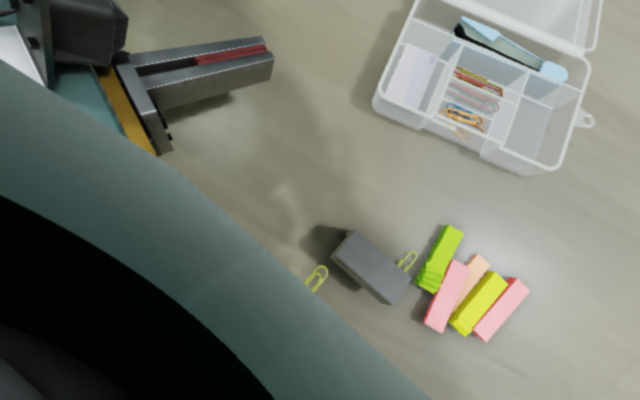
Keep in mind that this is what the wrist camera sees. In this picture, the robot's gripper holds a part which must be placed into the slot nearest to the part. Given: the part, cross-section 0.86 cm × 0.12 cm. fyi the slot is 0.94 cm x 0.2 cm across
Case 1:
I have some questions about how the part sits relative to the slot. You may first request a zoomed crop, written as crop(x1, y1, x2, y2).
crop(270, 220, 370, 320)
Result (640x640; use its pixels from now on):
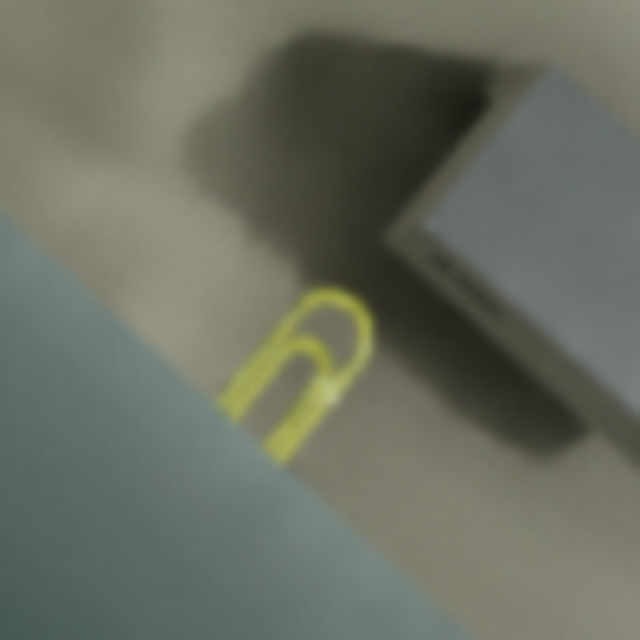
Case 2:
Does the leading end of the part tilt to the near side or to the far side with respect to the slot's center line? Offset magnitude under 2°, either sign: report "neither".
Near side
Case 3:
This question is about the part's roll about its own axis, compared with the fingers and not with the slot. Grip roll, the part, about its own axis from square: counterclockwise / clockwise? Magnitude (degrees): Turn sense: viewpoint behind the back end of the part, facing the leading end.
Hard to tell from this view: somewhere between 15.0° clockwise and 19.0° counterclockwise. I'd look again from closer, or from another side.
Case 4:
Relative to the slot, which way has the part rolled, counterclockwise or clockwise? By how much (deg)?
Hard to tell from this view: probably between 17.0° clockwise and 17.0° counterclockwise. I'd look again from closer, or from another side.
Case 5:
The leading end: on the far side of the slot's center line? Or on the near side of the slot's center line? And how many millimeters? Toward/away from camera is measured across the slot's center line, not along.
Hard to tell from this view: somewhere between 6.0 mm to the near side and 6.0 mm to the far side. A closer look or another angle would help.
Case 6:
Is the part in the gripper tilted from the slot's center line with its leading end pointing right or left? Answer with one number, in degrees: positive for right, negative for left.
0.7
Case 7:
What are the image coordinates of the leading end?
(356, 299)
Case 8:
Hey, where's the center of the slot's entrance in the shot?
(467, 286)
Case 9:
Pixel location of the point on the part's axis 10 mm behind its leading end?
(289, 381)
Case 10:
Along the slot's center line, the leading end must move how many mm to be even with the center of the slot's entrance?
8.4 mm
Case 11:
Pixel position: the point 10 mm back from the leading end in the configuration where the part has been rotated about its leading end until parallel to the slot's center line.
(290, 381)
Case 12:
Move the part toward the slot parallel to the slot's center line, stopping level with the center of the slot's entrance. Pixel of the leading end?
(410, 233)
